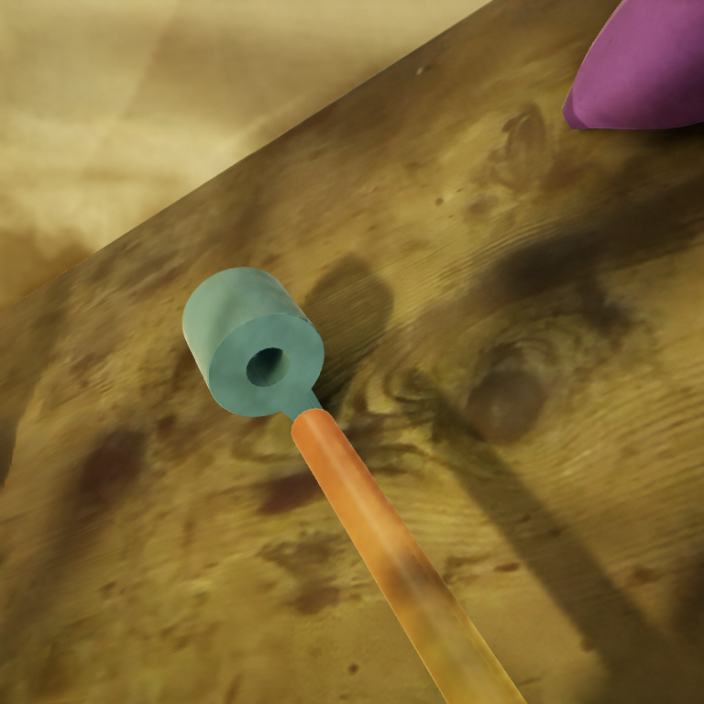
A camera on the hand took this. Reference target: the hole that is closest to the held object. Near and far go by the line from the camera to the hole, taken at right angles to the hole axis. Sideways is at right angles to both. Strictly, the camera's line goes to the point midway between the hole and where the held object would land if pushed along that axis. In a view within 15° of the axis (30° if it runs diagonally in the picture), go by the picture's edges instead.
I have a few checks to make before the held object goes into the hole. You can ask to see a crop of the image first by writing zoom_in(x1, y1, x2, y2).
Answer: zoom_in(190, 280, 470, 560)
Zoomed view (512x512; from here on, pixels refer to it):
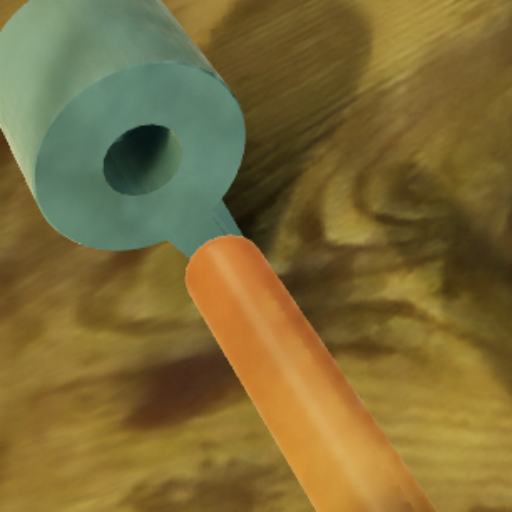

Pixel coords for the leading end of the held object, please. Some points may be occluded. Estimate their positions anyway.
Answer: [217, 260]

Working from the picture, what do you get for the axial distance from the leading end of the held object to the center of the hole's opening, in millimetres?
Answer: 32 mm

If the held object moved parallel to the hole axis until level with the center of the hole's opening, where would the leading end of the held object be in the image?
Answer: [145, 145]

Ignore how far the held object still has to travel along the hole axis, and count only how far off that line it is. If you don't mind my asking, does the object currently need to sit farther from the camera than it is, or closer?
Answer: farther

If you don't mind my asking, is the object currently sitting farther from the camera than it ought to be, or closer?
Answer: closer
